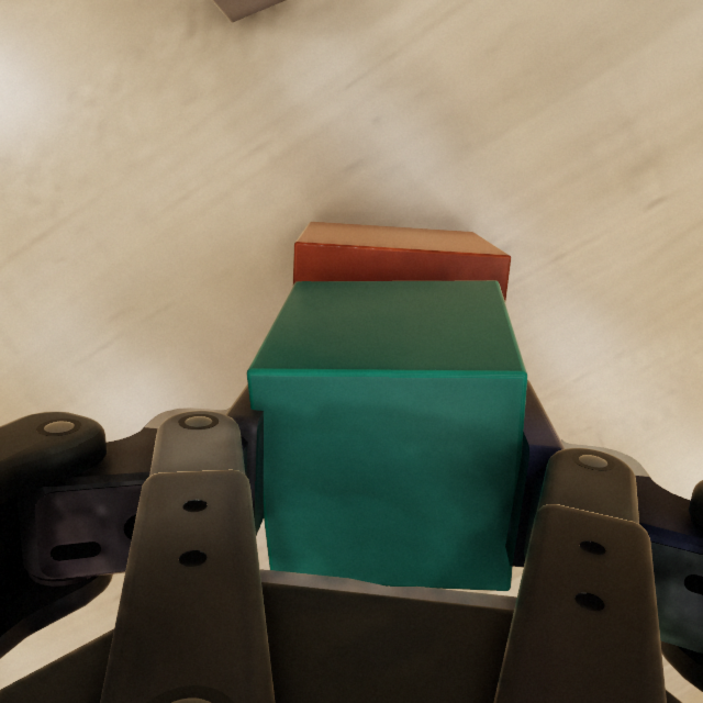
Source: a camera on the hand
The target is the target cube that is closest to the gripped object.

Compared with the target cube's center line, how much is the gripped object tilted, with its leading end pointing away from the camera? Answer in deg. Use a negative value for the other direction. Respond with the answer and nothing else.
-7

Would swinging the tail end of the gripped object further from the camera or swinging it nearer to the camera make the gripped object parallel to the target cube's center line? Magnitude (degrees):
7 degrees nearer

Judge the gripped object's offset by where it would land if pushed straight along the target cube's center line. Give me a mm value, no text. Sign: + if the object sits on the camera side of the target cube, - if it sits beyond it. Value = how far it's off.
-2.7

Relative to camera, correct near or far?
Near

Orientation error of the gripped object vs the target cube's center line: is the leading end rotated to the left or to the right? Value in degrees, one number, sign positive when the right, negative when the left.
7

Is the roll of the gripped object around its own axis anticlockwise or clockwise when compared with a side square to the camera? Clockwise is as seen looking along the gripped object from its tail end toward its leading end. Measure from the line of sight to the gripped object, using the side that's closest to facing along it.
anticlockwise

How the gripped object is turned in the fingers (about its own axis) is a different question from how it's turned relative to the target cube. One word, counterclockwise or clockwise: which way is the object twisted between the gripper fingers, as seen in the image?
counterclockwise

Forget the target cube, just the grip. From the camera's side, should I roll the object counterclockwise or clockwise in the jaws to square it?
clockwise

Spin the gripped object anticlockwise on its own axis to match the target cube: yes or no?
no
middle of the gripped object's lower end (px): (396, 371)
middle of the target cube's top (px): (394, 354)
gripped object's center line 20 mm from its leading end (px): (393, 415)
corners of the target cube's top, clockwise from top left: (293, 241), (513, 254), (487, 457), (285, 445)
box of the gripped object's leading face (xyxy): [294, 278, 499, 454]
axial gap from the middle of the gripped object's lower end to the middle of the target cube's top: 5.1 mm
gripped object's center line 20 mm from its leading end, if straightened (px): (402, 402)
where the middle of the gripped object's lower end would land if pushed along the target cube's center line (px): (395, 365)
